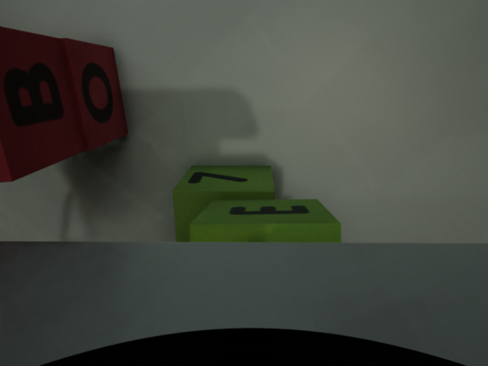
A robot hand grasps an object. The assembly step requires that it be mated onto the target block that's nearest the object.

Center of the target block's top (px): (224, 237)
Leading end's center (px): (265, 250)
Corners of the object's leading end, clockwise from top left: (212, 200), (317, 198), (317, 300), (215, 300)
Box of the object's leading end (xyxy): [212, 198, 317, 300]
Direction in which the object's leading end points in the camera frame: [0.06, -0.11, 0.99]
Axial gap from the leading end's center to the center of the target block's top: 8.7 mm
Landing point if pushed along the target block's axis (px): (265, 242)

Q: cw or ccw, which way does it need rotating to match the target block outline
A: cw

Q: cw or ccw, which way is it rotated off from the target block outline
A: ccw

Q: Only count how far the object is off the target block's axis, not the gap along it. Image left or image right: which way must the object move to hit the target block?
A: Image left

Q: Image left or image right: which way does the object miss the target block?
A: Image right

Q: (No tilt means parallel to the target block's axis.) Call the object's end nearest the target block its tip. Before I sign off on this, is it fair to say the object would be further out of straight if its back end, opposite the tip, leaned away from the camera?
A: No

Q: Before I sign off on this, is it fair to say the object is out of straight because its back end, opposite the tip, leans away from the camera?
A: No
